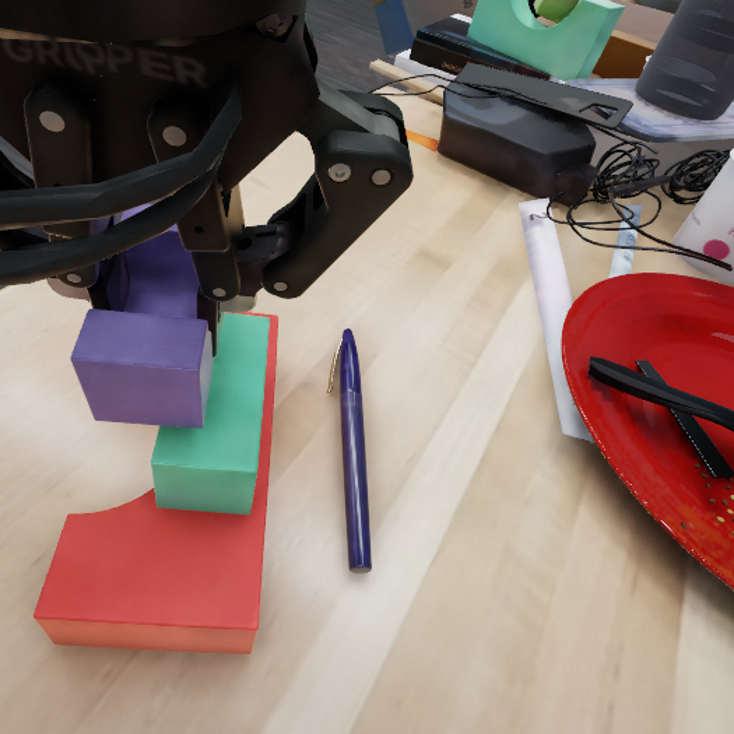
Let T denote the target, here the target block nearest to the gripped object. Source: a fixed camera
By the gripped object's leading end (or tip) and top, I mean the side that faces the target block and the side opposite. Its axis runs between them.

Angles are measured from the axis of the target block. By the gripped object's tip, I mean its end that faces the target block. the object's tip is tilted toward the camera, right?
no
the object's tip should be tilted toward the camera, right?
yes
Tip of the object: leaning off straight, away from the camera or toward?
Away
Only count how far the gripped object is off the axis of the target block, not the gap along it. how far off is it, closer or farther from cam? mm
farther, 15 mm
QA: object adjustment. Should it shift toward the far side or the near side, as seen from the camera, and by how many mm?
Near side, 15 mm
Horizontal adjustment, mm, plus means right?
19 mm
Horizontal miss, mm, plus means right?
-19 mm
